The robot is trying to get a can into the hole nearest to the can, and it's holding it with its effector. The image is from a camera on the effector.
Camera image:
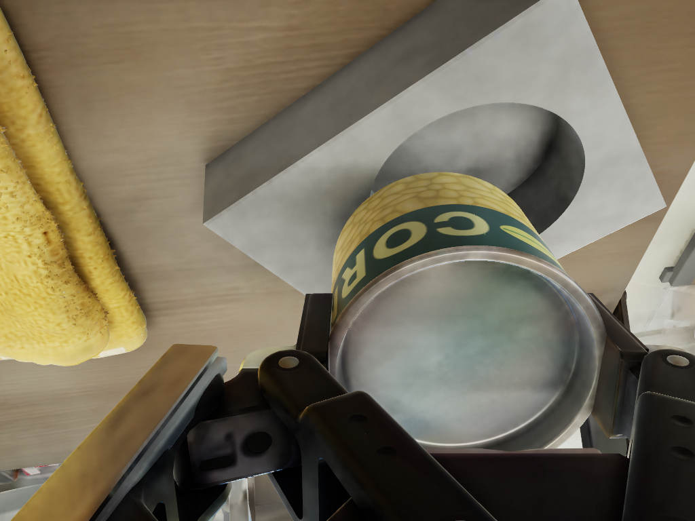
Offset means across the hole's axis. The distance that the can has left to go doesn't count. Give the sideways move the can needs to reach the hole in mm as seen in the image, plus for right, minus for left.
+19.5 mm
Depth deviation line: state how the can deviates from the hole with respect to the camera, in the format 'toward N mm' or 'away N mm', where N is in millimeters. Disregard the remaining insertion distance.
away 10.1 mm
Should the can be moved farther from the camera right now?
No
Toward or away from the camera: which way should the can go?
Toward the camera
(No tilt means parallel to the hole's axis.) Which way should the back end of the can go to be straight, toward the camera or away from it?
Away from the camera, by 25°.
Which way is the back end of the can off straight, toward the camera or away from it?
Toward the camera, by 25°.
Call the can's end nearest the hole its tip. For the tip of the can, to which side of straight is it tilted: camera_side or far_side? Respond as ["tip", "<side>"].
["tip", "far_side"]
